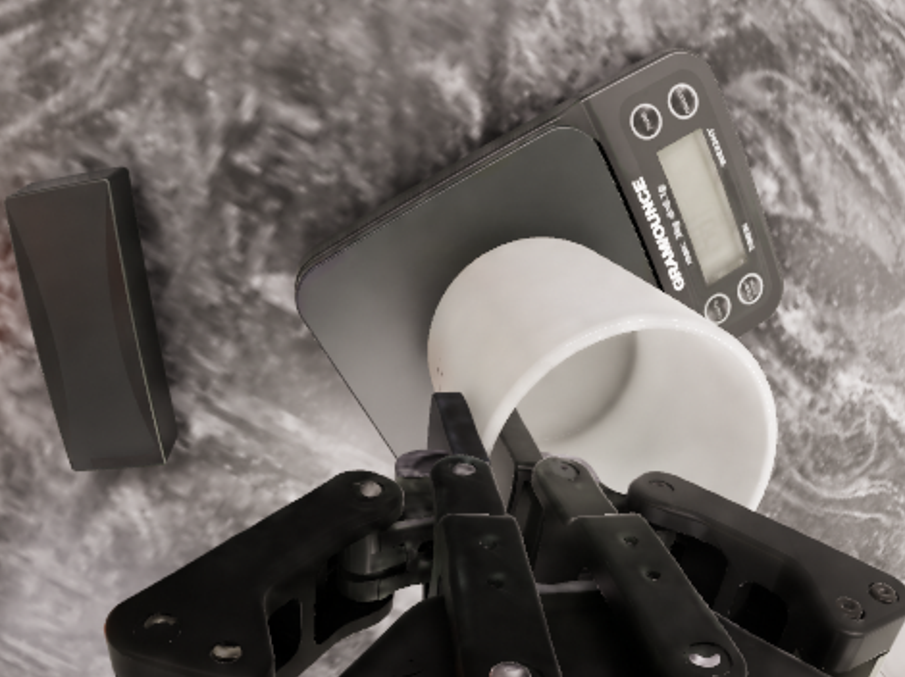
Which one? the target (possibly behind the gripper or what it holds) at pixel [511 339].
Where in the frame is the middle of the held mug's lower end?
(536, 346)

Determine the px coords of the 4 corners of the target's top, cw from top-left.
(278, 287), (581, 110), (694, 386), (441, 529)

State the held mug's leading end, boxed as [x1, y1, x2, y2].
[428, 237, 636, 444]

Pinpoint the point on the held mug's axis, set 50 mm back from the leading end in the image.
(579, 402)

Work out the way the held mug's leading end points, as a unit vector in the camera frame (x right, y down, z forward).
[0.05, -0.39, 0.92]

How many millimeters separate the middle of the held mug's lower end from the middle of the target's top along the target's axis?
17.9 mm

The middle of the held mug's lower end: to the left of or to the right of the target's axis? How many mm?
Right, 3.9 mm

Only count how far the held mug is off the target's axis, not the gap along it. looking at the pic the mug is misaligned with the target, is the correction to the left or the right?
to the left

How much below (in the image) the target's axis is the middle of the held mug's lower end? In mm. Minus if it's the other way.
-4.5

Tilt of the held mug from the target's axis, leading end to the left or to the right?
Right

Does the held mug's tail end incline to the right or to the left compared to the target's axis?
Left

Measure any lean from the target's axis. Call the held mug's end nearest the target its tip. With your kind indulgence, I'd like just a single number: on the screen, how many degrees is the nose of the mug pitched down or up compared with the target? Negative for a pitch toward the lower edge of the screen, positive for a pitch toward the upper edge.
-2°

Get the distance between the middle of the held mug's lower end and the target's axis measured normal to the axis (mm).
6.0 mm

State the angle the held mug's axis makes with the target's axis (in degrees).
4°
